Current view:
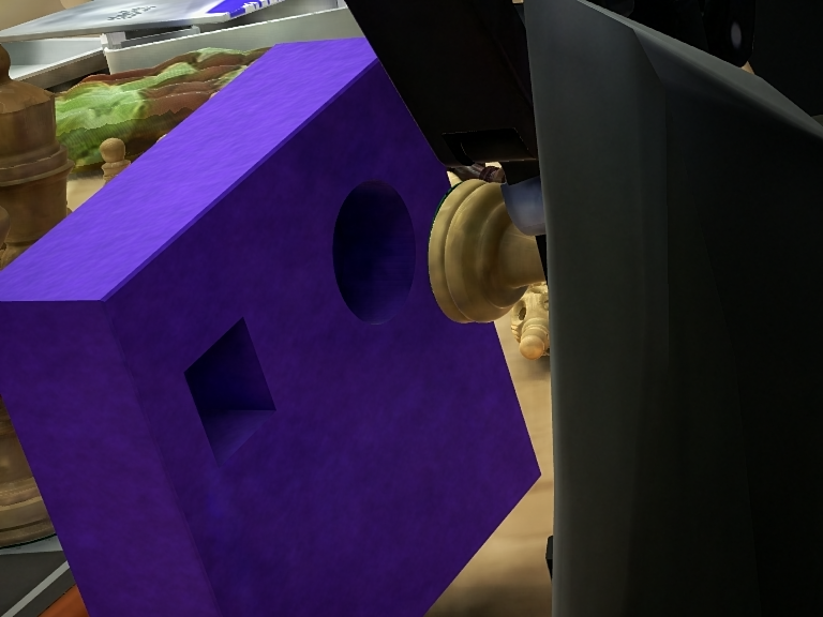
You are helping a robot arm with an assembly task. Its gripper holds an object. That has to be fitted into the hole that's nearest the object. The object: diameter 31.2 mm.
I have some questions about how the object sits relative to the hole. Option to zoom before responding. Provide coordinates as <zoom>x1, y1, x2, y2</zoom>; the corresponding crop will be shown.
<zoom>330, 40, 690, 400</zoom>
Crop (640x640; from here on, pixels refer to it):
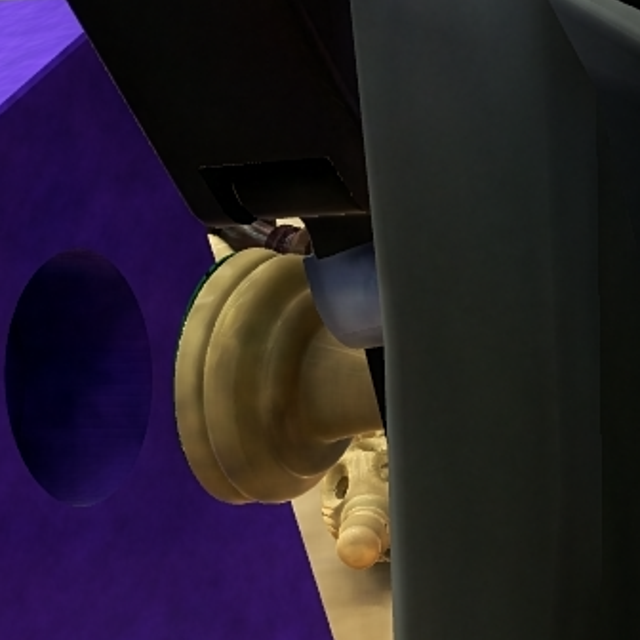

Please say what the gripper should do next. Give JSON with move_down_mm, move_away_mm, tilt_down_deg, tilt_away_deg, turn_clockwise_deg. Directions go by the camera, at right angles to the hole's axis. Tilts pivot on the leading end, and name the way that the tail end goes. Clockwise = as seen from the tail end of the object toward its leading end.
{"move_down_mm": -0.2, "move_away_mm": 0.0, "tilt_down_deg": -5, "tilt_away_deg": -2, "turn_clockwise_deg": 0}

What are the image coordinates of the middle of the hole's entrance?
(80, 377)

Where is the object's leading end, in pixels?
(237, 374)

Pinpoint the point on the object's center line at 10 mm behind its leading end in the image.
(308, 380)

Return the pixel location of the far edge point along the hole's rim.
(152, 375)

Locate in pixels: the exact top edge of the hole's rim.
(77, 247)

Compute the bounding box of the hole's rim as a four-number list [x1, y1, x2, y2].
[4, 248, 152, 506]

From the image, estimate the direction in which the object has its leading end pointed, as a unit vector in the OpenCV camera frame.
[-0.85, -0.08, 0.53]

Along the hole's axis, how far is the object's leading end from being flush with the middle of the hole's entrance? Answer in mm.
23 mm

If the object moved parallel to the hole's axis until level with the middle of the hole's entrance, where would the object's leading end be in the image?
(80, 378)
